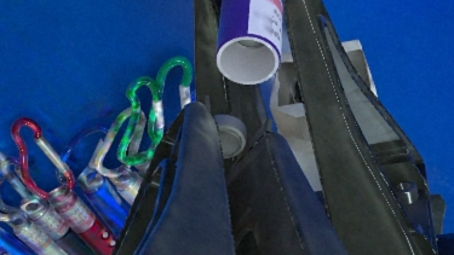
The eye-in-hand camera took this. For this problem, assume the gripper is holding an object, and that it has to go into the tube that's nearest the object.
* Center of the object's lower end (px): (222, 131)
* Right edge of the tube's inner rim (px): (275, 62)
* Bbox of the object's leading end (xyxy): [198, 113, 246, 148]
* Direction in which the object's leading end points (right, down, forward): [-0.01, -0.68, 0.74]
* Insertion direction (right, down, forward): [0.05, -0.71, 0.70]
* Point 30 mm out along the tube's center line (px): (241, 175)
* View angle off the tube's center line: 40.1 degrees
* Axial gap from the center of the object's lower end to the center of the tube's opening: 17 mm
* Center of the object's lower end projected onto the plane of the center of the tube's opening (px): (227, 71)
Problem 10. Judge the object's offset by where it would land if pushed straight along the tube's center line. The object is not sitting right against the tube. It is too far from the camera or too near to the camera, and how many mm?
Too far from the camera, by 3 mm.
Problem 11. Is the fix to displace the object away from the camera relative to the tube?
No
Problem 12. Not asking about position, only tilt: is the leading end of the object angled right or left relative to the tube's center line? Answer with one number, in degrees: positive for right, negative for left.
-3.2
